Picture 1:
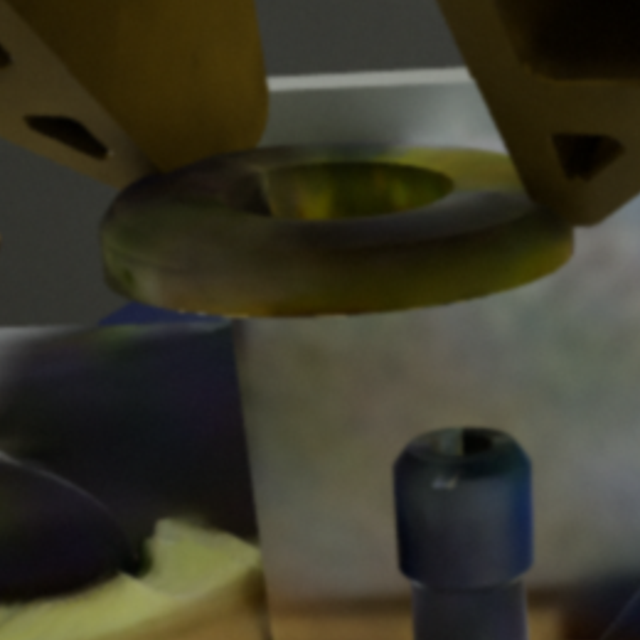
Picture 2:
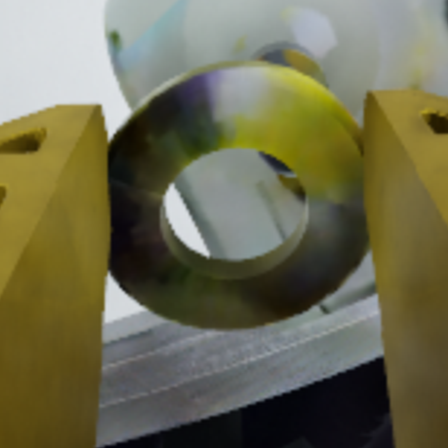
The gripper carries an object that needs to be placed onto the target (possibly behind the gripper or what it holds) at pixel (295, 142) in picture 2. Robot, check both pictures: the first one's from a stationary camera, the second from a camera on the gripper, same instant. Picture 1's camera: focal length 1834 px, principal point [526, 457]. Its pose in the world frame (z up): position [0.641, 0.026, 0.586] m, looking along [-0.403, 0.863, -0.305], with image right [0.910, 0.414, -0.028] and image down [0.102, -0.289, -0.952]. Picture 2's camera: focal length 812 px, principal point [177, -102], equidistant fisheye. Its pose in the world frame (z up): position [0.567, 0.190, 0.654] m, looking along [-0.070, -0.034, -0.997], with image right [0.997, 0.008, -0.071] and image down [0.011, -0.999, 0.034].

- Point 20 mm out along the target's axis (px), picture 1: [453, 195]
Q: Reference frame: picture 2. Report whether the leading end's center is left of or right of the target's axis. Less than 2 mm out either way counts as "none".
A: Left
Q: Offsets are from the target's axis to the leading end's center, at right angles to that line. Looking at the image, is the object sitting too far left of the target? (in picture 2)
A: Yes
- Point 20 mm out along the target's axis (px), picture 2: [306, 195]
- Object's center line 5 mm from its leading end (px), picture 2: [232, 214]
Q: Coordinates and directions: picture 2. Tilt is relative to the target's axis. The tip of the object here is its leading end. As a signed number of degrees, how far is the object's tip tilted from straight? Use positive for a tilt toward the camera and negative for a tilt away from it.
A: +1.9°
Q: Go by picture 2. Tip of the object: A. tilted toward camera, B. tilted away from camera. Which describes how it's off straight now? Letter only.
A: A
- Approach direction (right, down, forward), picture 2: [0.07, -0.03, 1.00]
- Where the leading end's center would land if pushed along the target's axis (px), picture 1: [351, 441]
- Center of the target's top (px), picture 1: [463, 444]
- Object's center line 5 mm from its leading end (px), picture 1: [336, 195]
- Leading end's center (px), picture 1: [340, 258]
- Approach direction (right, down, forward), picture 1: [0.03, 0.95, 0.30]
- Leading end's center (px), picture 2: [232, 197]
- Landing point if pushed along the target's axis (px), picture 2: [232, 156]
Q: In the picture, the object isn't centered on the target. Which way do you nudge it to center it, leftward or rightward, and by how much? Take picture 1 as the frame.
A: Rightward, 8.9 mm
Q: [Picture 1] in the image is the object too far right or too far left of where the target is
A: too far left
